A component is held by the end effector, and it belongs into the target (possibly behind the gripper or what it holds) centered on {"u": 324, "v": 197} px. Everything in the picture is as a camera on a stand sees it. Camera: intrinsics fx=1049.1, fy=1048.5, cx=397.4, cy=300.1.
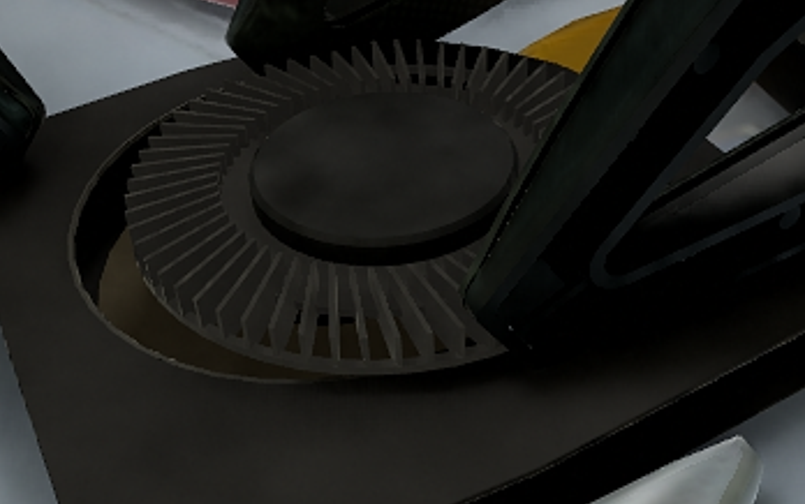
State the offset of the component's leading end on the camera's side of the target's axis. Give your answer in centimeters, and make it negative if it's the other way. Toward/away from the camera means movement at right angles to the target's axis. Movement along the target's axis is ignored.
0.40
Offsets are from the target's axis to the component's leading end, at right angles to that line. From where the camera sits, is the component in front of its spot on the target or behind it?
in front
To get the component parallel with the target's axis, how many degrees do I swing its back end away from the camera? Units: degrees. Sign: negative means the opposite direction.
-1
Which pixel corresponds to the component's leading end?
(385, 195)
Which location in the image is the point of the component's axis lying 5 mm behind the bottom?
(383, 160)
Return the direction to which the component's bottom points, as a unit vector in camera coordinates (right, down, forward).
[0.05, 0.75, 0.66]
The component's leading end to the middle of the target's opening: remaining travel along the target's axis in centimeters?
0.22 cm
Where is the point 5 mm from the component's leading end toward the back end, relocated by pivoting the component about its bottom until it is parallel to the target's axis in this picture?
(382, 160)
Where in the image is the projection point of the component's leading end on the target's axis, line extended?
(322, 182)
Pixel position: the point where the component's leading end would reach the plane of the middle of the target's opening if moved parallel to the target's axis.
(387, 210)
